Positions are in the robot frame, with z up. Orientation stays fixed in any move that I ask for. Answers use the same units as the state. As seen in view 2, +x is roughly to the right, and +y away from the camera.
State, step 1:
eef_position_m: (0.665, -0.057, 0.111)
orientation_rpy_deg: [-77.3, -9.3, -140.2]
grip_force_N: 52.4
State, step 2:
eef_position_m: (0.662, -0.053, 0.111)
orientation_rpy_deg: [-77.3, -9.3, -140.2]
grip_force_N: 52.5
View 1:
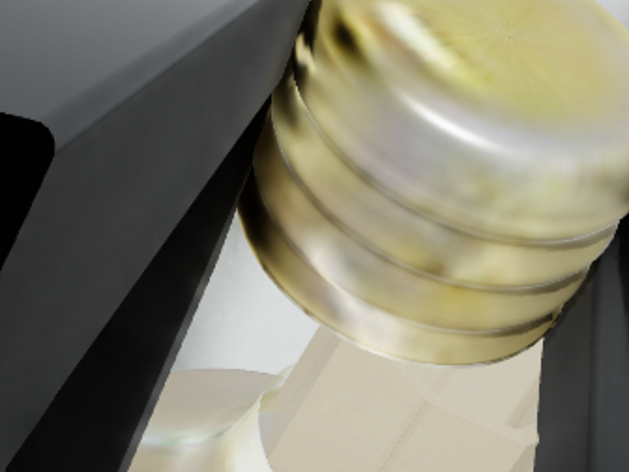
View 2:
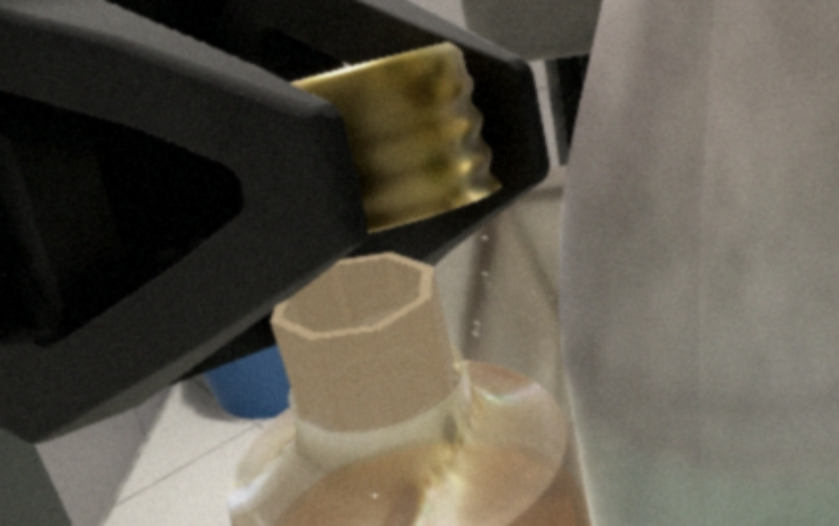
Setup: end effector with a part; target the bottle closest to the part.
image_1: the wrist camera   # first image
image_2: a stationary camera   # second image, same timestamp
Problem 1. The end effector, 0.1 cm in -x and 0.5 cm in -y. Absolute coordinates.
(0.661, -0.058, 0.111)

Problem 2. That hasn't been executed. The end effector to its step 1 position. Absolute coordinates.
(0.665, -0.057, 0.111)

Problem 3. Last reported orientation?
[-77.3, -9.3, -140.2]

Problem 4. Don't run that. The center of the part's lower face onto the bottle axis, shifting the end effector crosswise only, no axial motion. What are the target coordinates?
(0.655, -0.059, 0.111)
